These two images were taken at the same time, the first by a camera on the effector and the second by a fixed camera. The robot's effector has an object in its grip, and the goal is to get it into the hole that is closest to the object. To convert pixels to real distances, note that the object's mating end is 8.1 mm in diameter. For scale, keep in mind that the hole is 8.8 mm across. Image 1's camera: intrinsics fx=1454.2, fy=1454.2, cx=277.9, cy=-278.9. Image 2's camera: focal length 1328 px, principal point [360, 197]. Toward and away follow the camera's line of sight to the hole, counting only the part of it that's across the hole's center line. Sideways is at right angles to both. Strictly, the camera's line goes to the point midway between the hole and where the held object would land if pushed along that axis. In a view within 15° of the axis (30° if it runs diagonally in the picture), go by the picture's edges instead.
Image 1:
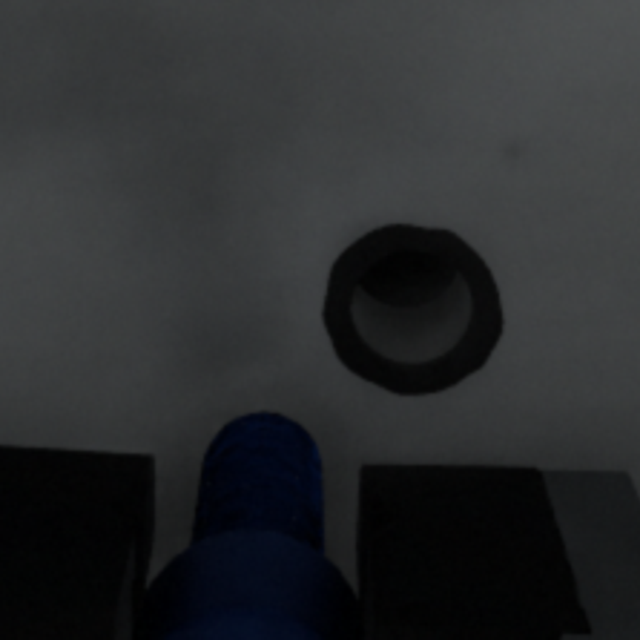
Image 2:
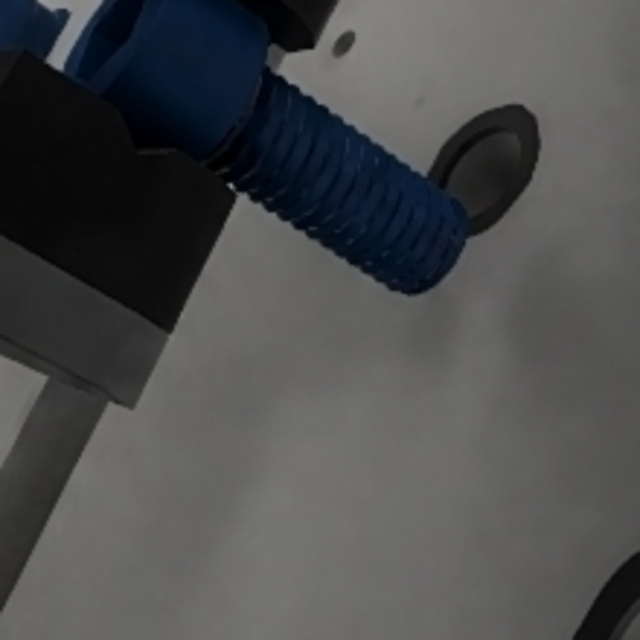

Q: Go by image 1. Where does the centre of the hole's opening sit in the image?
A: [412, 310]

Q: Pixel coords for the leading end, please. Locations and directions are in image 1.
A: [262, 468]

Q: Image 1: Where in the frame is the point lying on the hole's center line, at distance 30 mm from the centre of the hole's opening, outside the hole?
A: [447, 569]

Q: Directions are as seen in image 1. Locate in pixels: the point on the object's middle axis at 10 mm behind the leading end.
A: [257, 546]

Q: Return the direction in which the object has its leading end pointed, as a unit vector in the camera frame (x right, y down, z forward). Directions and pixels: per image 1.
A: [0.02, 0.04, 1.00]

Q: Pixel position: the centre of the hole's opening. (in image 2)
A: [478, 172]

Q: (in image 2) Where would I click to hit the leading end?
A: [429, 248]

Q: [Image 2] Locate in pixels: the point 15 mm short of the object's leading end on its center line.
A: [271, 142]

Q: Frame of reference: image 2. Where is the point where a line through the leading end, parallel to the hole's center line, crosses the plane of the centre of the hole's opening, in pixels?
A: [495, 294]

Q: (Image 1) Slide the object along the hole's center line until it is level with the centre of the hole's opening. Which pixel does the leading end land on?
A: [266, 411]

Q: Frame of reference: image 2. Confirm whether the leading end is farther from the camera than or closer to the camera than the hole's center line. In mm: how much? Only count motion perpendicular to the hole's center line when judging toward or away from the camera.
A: 11.0 mm closer

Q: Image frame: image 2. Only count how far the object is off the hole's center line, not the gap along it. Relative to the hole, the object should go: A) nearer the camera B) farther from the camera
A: B

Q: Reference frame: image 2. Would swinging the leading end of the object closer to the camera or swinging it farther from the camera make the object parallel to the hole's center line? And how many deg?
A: 5° farther

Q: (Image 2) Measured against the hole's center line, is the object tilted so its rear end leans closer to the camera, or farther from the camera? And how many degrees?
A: 5° farther
